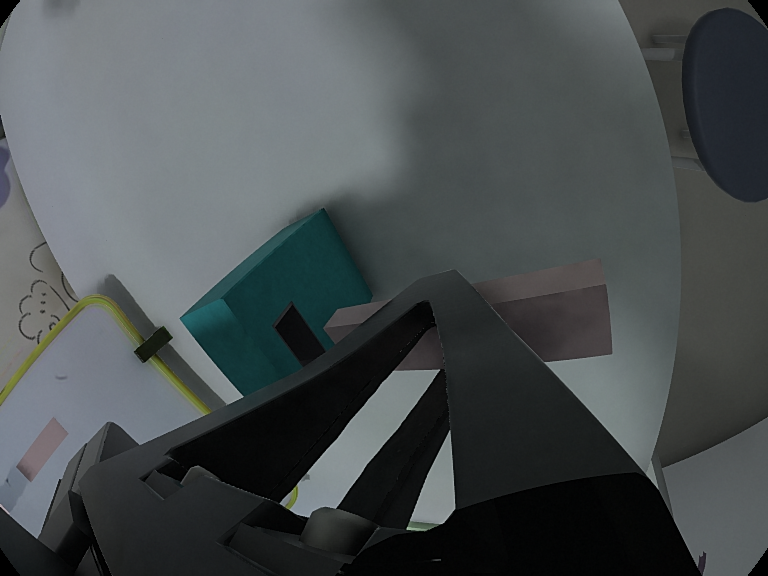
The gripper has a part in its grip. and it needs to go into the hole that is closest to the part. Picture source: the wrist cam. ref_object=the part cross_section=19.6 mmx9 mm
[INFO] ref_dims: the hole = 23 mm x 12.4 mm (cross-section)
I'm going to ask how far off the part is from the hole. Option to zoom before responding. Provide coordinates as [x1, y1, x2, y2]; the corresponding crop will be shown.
[220, 116, 680, 576]
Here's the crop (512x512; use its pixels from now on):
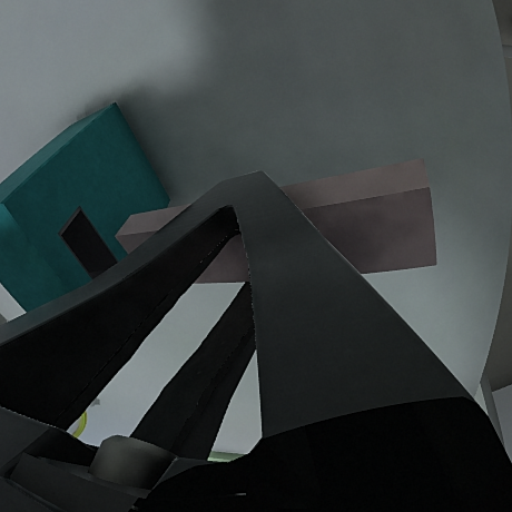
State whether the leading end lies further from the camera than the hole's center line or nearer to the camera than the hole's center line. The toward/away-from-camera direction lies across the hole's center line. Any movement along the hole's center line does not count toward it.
further
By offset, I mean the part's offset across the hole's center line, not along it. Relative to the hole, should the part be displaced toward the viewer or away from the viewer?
Toward the viewer
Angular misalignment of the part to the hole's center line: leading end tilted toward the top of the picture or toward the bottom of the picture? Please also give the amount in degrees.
6° up
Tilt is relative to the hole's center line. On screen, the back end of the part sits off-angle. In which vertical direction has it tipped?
Down
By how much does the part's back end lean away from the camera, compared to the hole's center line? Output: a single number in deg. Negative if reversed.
-13
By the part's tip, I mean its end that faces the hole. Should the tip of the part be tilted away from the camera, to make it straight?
No
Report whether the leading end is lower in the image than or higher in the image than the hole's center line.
lower
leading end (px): (141, 250)
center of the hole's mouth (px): (93, 252)
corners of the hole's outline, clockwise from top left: (80, 209), (120, 266), (106, 294), (60, 235)
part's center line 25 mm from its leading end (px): (212, 243)
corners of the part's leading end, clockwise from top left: (130, 214), (165, 262), (151, 284), (114, 236)
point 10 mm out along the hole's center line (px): (119, 246)
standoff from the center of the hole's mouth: 12 mm
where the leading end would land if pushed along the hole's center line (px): (109, 257)
